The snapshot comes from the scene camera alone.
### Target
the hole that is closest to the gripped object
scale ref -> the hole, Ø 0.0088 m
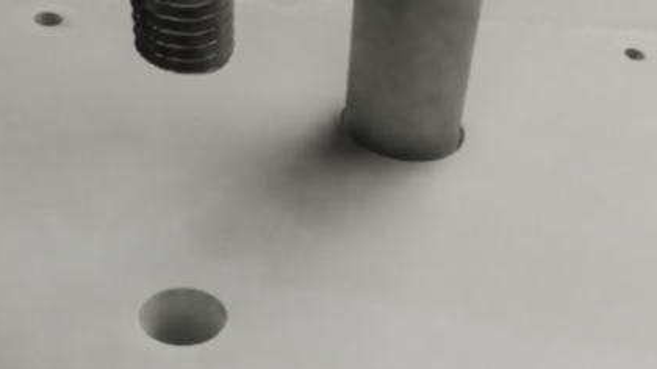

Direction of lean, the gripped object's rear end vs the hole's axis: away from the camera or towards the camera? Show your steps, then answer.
If it were straight, the gripped object would be seen about 61° from end-on
It's seen about 54° from end-on
Its rear end leans 61 - 54 = 7° towards the camera, so its bottom points away from the camera
So: towards
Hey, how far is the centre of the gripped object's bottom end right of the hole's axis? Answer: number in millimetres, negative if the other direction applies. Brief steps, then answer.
Bottom at (185, 48), hole at (182, 315)
Gap along the axis ≈ 29.8 mm
Pushed straight in, it lands at (198, 304)
Its miss has a component of 16.7 px right
Scale that way ≈ 9.75 px/mm
Offset = 16.7 / 9.75 = 1.7 mm
So: 1.7
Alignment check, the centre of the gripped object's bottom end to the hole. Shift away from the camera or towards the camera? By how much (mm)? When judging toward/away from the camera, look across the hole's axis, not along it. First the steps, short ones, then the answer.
Bottom at (185, 48), hole at (182, 315)
Gap along the axis ≈ 29.8 mm
Pushed straight in, it lands at (198, 304)
Its miss has a component of 10.8 px away from the camera
Scale that way ≈ 6.25 px/mm
Offset = 10.8 / 6.25 = 1.7 mm
So: 1.7 mm towards
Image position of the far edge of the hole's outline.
(181, 287)
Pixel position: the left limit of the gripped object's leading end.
(134, 45)
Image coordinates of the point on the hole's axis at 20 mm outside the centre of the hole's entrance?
(171, 155)
